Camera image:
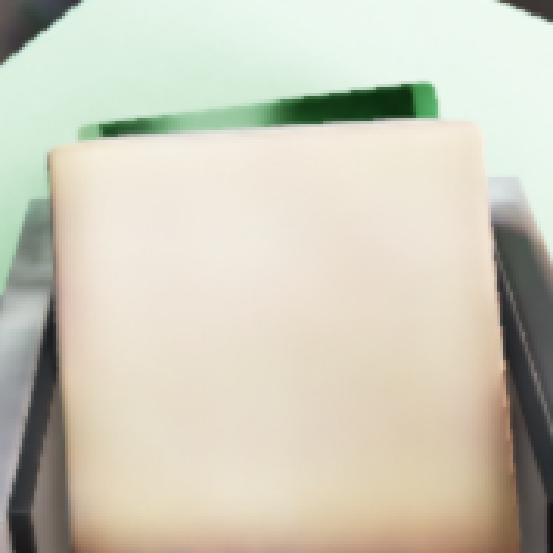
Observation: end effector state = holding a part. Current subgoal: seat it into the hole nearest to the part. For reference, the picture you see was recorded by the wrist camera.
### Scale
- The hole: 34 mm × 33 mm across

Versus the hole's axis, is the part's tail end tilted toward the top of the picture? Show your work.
Leading end at [275, 288]
30 mm back along its center line: [275, 341]
If it were straight, that would be at [288, 400]
The difference has a component of 57.2 px toward the top of the picture
At about 13.97 px/mm, that's 57.2 / 13.97 = 4.1 mm
Its tail end leans asin(4.1 / 30) = 8° that way, so its leading end points toward the bottom of the picture
Final answer: Yes
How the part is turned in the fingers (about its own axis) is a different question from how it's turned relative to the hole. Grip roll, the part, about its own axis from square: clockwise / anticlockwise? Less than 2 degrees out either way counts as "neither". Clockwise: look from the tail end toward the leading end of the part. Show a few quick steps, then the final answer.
Across its leading end, its midline runs from [111, 296] to [444, 280]
Square in the fingers, that would run from [111, 294] to [444, 281]
So it's rolled about 0°
Final answer: neither
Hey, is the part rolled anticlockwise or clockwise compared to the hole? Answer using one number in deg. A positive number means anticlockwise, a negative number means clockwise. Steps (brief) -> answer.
Across its leading end, its midline runs from [111, 296] to [444, 280]
Matched to the hole, that would run from [112, 307] to [442, 268]
So it's rolled about 4° clockwise
Final answer: -4
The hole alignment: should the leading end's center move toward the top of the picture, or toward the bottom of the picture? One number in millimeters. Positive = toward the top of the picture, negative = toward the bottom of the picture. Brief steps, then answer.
Leading end at [275, 288], hole at [277, 276]
Gap along the axis ≈ 2.8 mm
Pushed straight in, it lands at [274, 280]
Its miss has a component of 3.7 px toward the bottom of the picture
Scale that way ≈ 10.57 px/mm
Offset = 3.7 / 10.57 = 0.4 mm
Final answer: 0.4
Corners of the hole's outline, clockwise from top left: [74, 126], [434, 79], [483, 429], [123, 468]
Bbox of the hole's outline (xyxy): [74, 79, 483, 468]
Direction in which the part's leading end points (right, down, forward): [0.12, 0.11, 0.99]
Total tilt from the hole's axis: 8 degrees
